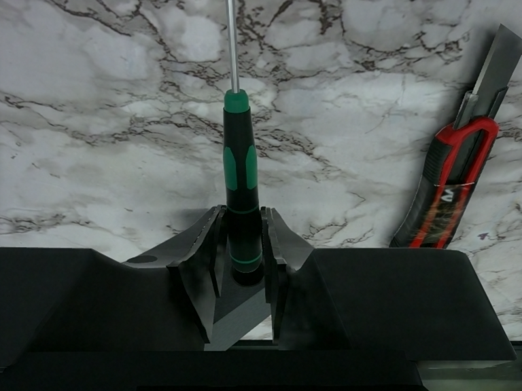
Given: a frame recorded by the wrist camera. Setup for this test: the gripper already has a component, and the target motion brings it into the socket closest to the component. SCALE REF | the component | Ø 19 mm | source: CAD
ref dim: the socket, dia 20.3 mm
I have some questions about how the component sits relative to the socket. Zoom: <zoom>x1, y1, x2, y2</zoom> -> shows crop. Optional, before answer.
<zoom>150, 190, 310, 350</zoom>
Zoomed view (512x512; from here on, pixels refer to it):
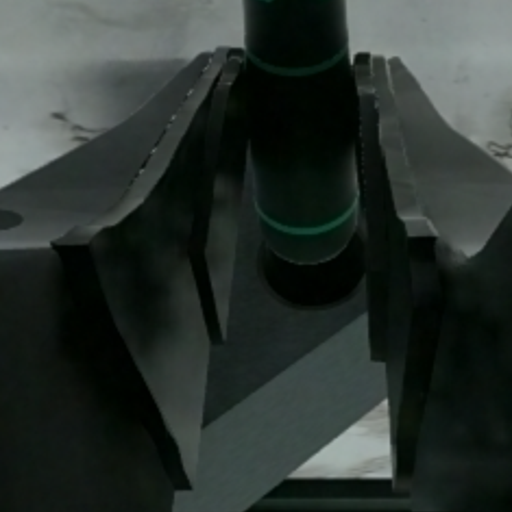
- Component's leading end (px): (308, 230)
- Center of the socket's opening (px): (314, 259)
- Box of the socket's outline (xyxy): [261, 216, 367, 305]
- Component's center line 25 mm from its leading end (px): (303, 140)
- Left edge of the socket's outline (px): (261, 263)
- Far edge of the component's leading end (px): (306, 195)
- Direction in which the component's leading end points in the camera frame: [0.01, 0.77, 0.64]
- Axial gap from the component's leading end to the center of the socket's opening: 6 mm
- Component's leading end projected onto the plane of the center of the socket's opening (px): (310, 250)
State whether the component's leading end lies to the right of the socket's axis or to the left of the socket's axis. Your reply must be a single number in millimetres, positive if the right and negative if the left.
-1
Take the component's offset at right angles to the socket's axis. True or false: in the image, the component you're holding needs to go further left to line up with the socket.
False
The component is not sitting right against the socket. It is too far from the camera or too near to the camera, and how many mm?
Too far from the camera, by 2 mm.
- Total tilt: 1°
